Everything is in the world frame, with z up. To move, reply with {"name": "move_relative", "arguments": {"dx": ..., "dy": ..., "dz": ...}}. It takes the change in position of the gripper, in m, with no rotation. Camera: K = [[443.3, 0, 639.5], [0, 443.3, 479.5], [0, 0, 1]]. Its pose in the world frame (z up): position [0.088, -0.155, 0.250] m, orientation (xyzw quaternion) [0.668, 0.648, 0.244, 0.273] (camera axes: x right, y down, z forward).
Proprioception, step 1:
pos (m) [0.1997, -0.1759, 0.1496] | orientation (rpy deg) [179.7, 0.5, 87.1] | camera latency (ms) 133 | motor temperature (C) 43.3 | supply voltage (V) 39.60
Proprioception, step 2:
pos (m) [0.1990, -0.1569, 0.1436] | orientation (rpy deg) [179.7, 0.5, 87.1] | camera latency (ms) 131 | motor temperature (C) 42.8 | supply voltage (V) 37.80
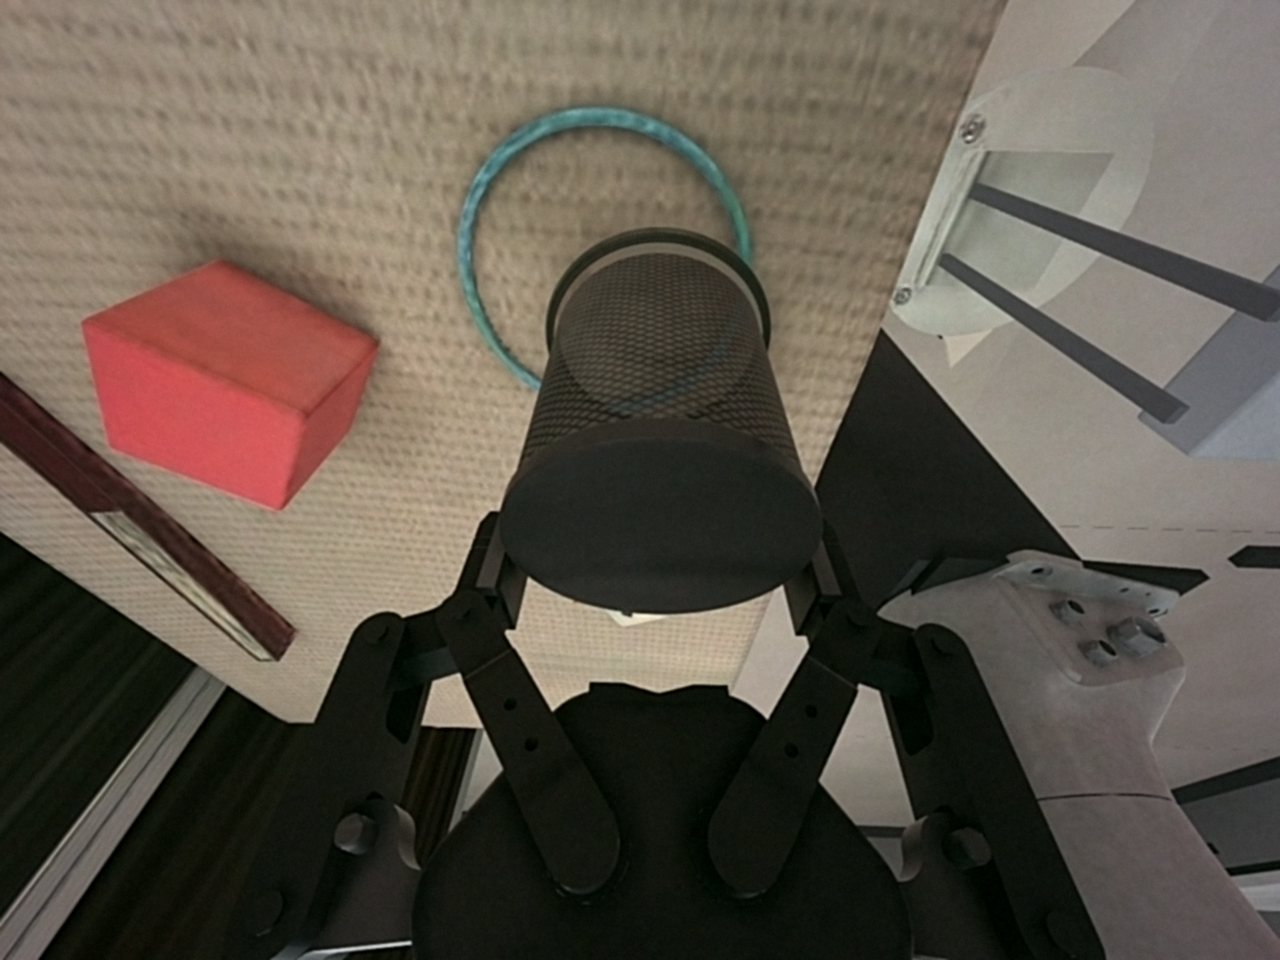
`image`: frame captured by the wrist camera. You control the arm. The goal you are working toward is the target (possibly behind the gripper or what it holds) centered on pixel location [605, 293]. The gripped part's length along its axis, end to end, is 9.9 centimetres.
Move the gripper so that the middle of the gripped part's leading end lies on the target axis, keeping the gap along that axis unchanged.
{"name": "move_relative", "arguments": {"dx": -0.0090, "dy": -0.0233, "dz": 0.0000}}
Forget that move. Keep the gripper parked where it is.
{"name": "move_relative", "arguments": {"dx": 0.0000, "dy": 0.0000, "dz": 0.0000}}
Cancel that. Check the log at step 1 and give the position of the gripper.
[0.1997, -0.1759, 0.1496]
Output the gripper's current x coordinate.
0.1990
